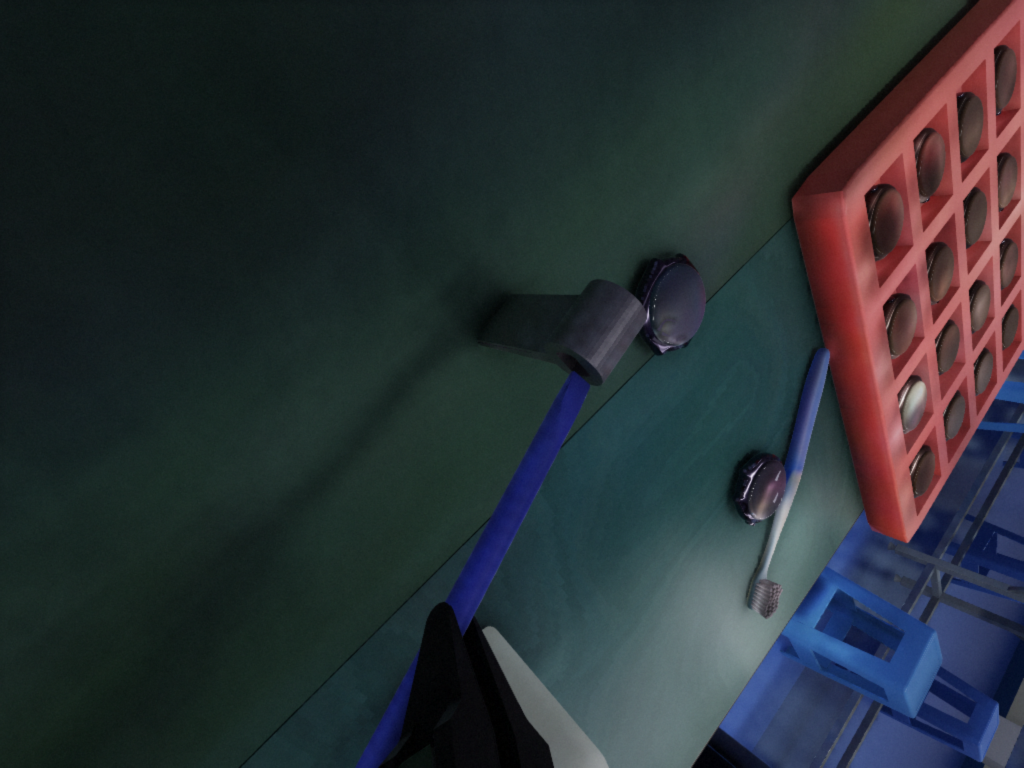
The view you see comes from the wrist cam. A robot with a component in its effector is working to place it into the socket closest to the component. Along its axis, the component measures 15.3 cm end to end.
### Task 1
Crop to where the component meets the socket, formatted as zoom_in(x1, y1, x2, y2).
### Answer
zoom_in(510, 340, 630, 460)
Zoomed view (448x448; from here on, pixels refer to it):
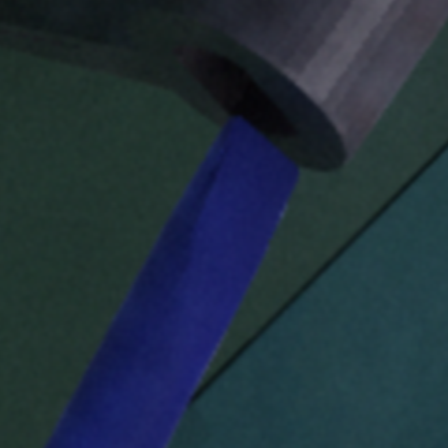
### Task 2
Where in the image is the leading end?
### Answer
(267, 141)
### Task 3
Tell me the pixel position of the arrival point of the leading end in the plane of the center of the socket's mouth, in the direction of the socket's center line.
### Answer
(286, 114)
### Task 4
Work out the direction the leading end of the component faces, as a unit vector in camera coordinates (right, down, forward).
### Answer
[0.48, -0.82, 0.31]
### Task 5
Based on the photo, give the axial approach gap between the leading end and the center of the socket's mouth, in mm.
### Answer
2.9 mm
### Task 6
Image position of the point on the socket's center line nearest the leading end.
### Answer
(216, 118)
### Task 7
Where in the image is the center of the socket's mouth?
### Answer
(235, 91)
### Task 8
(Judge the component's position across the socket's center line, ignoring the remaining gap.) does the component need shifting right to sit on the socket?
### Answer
no
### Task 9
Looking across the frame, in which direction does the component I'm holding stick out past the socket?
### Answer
To the right.
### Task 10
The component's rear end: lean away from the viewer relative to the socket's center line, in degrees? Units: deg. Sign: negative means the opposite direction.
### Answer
-6
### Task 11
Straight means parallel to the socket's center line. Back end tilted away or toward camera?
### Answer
toward
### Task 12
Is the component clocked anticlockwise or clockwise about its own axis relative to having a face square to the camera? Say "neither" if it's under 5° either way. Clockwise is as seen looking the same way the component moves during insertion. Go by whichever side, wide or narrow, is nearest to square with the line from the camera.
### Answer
clockwise
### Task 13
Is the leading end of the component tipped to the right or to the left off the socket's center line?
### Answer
left
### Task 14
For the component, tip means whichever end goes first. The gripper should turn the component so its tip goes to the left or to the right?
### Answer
So the tip goes to the right.
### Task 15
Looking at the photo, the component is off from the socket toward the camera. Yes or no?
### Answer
Yes
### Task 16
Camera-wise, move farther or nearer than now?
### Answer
Farther
